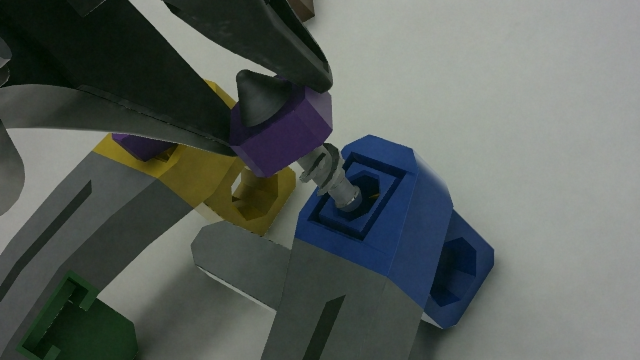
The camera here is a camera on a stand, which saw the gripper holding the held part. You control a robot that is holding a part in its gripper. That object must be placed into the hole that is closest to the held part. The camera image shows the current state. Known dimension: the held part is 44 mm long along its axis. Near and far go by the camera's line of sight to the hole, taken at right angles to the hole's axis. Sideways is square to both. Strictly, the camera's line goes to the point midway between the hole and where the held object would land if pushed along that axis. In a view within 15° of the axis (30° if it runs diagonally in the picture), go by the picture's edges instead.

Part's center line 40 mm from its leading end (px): [250, 85]
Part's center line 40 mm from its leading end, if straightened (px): [252, 111]
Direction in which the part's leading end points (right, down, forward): [0.58, 0.67, 0.46]
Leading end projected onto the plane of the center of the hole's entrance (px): [357, 207]

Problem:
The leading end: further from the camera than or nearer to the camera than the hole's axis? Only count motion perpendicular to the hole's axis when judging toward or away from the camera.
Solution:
Nearer

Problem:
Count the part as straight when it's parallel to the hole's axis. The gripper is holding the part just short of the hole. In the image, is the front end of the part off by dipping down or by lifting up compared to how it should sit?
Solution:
down

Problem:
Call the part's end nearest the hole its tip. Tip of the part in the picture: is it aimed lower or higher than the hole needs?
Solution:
lower
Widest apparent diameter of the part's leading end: 27 px
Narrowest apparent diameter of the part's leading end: 13 px

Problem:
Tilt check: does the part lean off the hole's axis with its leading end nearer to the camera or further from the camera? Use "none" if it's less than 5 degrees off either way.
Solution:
Nearer

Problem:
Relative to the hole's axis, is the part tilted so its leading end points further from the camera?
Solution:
No
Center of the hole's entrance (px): [356, 196]

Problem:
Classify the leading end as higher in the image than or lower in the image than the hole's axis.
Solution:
Lower

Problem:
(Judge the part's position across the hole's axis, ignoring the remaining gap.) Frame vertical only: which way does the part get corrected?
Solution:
Toward the top
